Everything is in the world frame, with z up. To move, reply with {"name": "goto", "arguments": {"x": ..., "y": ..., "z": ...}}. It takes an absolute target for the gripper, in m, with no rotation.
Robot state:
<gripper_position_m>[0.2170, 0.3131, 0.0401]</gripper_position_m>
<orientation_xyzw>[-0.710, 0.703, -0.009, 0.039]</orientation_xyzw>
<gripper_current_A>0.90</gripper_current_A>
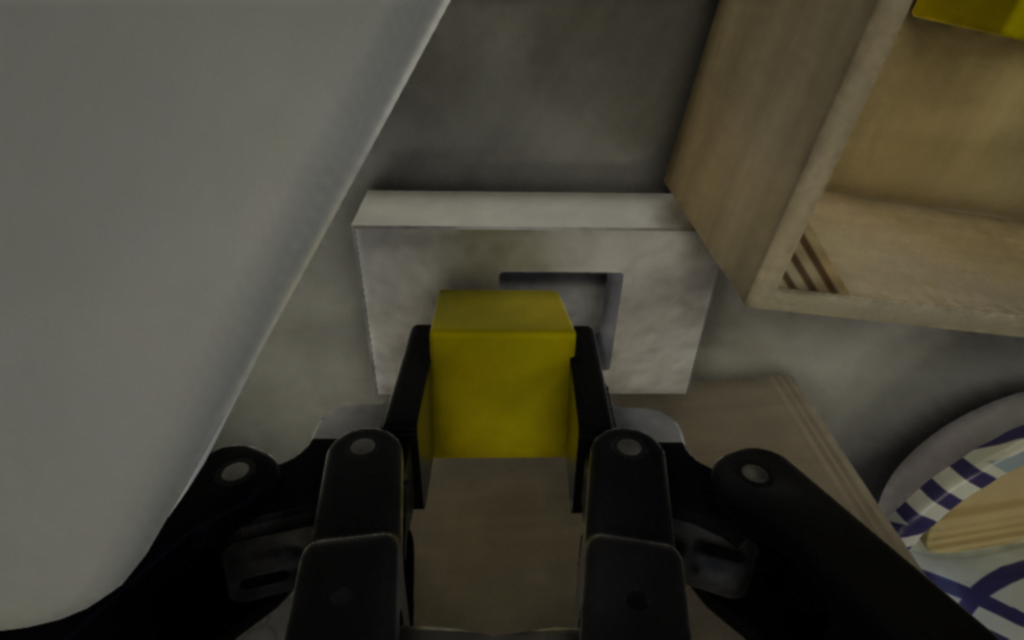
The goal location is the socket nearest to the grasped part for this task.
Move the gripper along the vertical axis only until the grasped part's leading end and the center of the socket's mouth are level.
{"name": "goto", "arguments": {"x": 0.2170, "y": 0.3131, "z": 0.0341}}
